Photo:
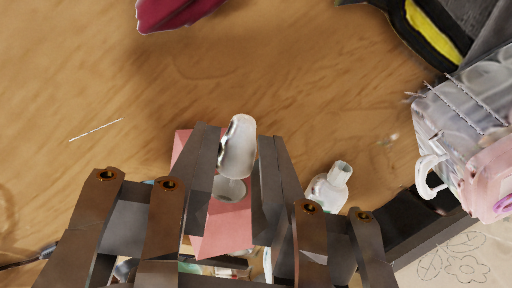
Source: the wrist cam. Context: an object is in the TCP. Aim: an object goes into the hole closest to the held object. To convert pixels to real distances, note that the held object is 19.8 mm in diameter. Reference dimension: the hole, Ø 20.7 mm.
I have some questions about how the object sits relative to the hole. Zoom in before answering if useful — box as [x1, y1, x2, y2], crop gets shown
[150, 50, 320, 220]
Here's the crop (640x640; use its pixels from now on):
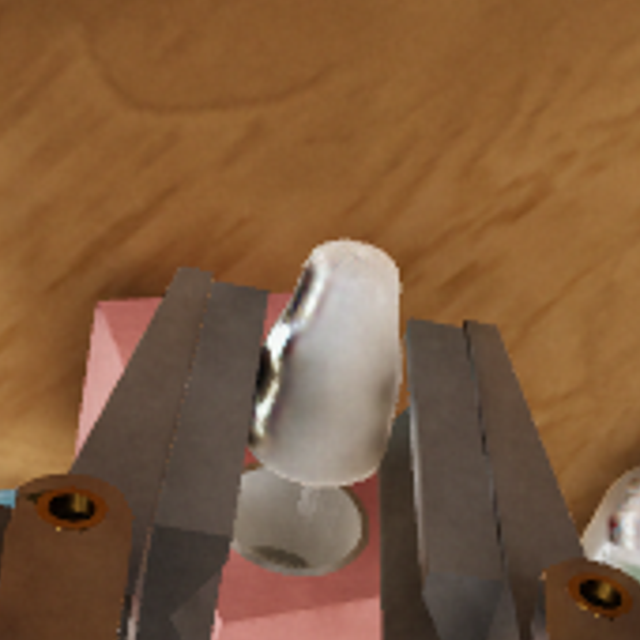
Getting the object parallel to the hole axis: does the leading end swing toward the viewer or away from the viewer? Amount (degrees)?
away, 6 deg
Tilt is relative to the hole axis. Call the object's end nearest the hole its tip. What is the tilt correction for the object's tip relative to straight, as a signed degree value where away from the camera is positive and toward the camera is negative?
+6°
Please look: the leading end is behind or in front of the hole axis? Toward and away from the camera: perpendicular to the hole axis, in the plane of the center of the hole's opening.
in front
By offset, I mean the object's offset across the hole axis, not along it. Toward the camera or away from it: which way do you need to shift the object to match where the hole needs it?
Away
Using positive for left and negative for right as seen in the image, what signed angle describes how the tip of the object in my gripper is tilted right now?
-2°
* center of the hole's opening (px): [292, 515]
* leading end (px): [311, 448]
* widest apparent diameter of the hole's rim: 141 px
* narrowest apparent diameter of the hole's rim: 99 px
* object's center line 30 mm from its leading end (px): [360, 258]
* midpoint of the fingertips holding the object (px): [325, 379]
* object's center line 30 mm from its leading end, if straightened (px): [363, 272]
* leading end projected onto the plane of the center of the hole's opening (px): [287, 531]
